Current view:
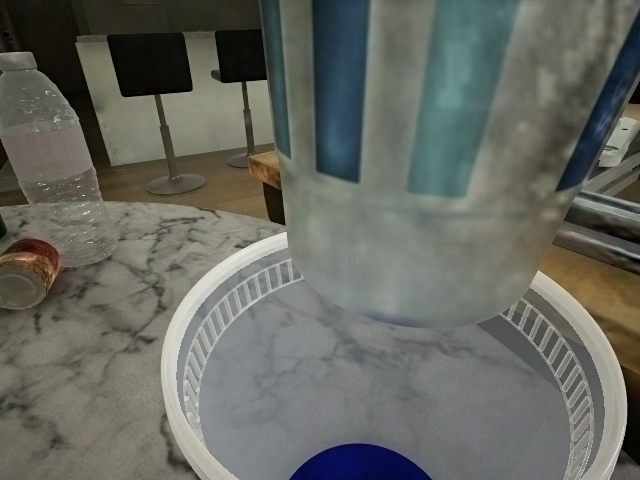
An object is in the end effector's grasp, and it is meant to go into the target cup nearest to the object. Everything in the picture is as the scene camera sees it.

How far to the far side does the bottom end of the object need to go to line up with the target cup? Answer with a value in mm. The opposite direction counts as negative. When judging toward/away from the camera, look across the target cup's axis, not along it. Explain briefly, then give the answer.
Lower end at [401, 256], target cup at [377, 310]
Gap along the axis ≈ 8.8 mm
Pushed straight in, it lands at [398, 280]
Its miss has a component of 32.2 px to the far side
Scale that way ≈ 2.02 px/mm
Offset = 32.2 / 2.02 = 15.9 mm
Answer: -15.9
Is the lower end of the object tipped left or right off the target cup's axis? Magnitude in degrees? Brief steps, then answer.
Lower end at [401, 256]
50 mm back along its center line: [430, 80]
If it were straight, that would be at [416, 79]
The difference has a component of 14.0 px right
At about 4.31 px/mm, that's 14.0 / 4.31 = 3.2 mm
Its upper end leans asin(3.2 / 50) = 4° that way, so its lower end points left
Answer: 4° left
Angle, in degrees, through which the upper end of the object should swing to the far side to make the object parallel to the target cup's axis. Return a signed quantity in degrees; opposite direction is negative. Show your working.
If it were straight, the object would be seen about 59° from end-on
It's seen about 58° from end-on
Its upper end leans 59 - 58 = 1° to the near side, so its lower end points to the far side
Answer: 1
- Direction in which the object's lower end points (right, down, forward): [-0.04, 0.86, 0.51]
